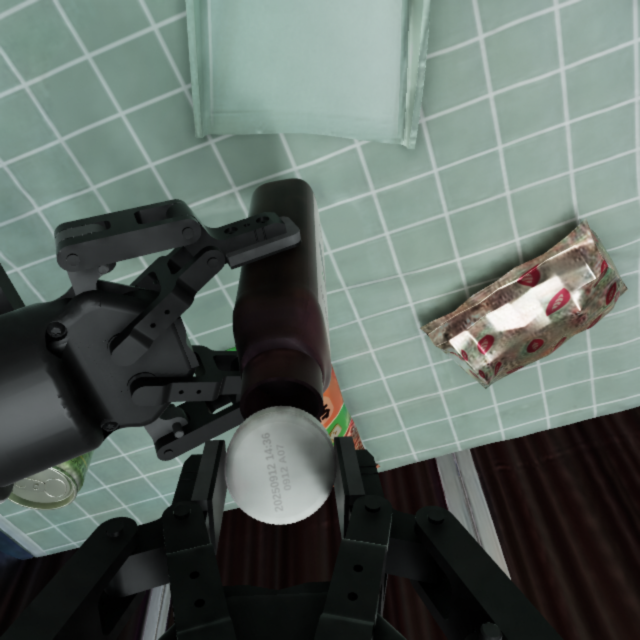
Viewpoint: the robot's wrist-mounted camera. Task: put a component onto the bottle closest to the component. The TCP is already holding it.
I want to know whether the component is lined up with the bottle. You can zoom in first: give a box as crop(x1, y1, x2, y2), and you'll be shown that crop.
crop(120, 320, 370, 570)
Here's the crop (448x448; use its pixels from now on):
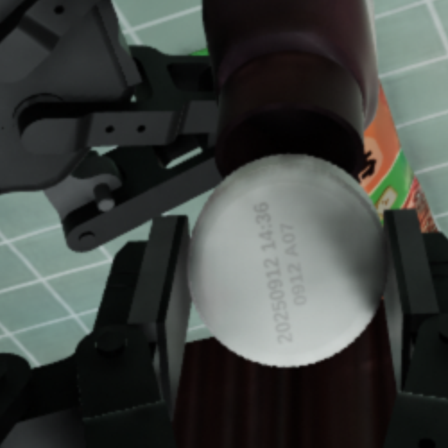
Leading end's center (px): x=289, y=249
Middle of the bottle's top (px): x=289, y=157
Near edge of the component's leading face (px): x=292, y=153
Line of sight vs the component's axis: 13 deg
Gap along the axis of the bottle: 22.3 mm
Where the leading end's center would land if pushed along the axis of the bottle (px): x=290, y=172
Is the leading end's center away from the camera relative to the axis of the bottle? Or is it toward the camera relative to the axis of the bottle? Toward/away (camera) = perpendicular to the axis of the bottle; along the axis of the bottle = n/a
Away
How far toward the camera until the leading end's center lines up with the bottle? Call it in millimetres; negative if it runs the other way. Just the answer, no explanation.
5.2
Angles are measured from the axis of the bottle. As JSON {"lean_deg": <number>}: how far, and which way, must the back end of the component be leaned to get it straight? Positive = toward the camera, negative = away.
{"lean_deg": -39}
